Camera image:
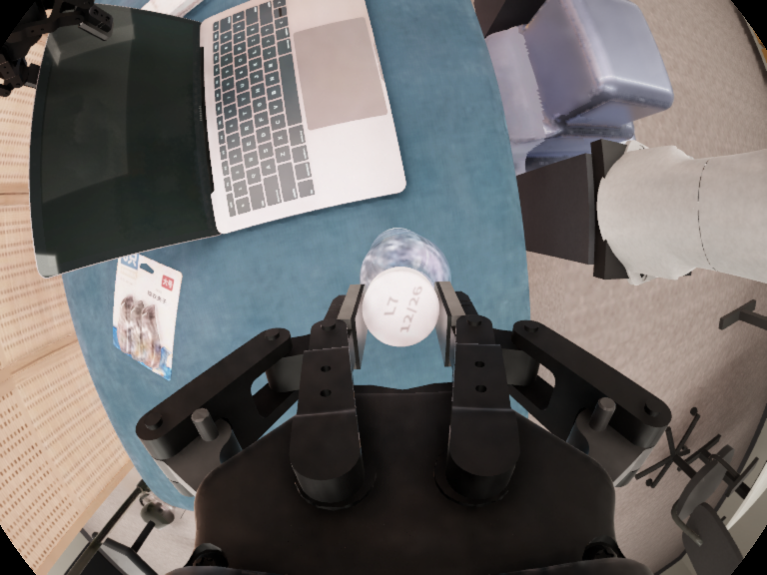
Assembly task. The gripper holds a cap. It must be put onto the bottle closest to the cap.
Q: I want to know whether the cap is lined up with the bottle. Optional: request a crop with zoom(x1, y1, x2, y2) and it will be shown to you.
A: zoom(340, 240, 480, 380)
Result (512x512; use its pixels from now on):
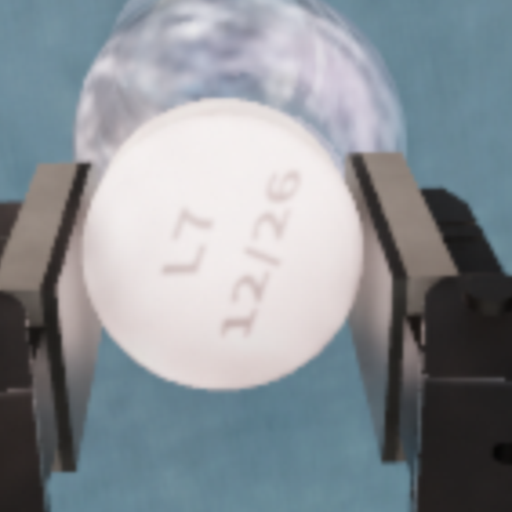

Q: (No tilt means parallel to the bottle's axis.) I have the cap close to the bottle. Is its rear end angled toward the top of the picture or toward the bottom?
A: Top

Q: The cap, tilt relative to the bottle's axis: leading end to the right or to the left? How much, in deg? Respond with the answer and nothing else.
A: right, 2°
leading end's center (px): (221, 226)
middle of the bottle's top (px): (256, 201)
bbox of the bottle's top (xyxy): [164, 109, 347, 289]
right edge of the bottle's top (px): (350, 200)
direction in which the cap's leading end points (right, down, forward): [0.04, -0.13, 0.99]
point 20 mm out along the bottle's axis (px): (270, 237)

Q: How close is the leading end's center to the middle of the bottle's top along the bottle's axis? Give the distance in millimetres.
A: Hard to tell from nearly end-on: roughly 6 to 23 mm. A side view would help.
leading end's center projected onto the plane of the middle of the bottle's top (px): (216, 200)
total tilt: 4°
